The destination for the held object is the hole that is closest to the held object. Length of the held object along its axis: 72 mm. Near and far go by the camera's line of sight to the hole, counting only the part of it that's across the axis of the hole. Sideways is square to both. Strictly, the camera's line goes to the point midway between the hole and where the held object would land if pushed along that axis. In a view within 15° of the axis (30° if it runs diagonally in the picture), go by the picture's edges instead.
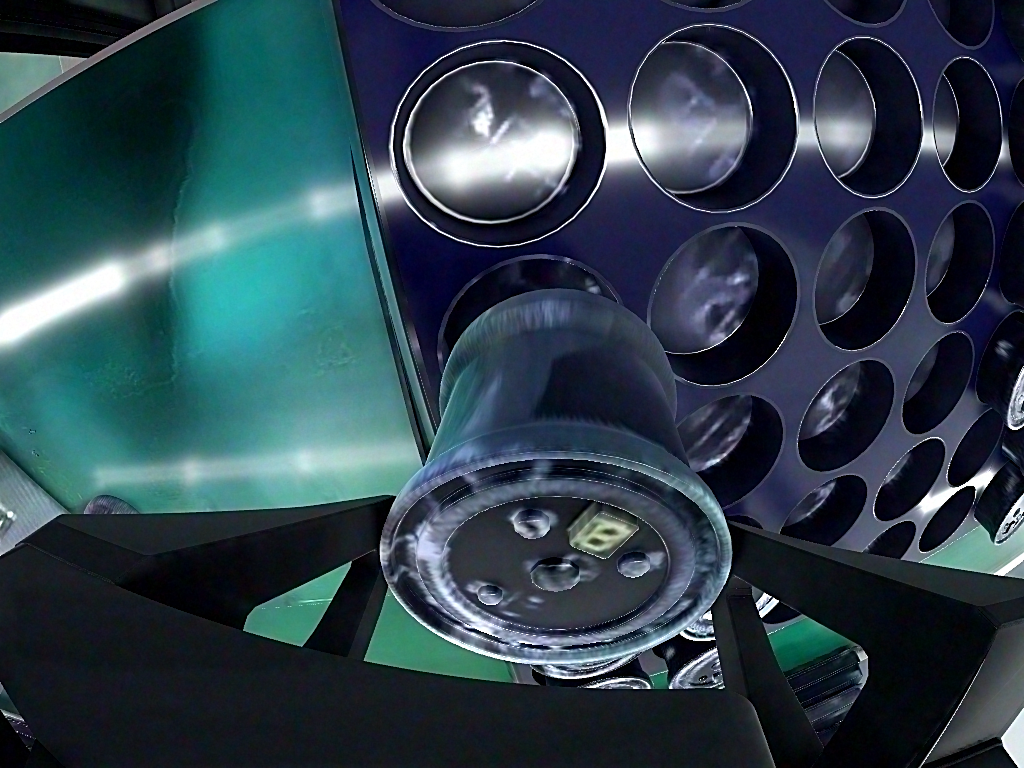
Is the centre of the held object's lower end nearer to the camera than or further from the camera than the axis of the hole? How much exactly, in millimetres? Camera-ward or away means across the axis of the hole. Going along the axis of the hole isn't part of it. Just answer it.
nearer, 3.5 mm
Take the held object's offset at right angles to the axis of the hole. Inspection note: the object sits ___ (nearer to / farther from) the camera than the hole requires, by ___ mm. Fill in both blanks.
Nearer to, 3.5 mm
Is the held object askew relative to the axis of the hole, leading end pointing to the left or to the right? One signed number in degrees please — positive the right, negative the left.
+12
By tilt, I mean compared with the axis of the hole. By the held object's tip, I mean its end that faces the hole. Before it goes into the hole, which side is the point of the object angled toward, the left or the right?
It's angled toward the right.
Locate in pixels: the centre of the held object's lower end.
(558, 393)
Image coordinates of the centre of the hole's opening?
(536, 347)
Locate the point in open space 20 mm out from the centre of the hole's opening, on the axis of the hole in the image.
(545, 369)
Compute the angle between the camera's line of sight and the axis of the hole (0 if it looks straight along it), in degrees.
25°
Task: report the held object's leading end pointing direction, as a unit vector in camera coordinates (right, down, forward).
[0.08, -0.52, 0.85]
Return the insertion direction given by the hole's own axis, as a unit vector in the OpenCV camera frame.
[-0.12, -0.46, 0.88]
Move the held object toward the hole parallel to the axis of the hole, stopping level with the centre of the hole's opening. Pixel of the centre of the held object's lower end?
(535, 338)
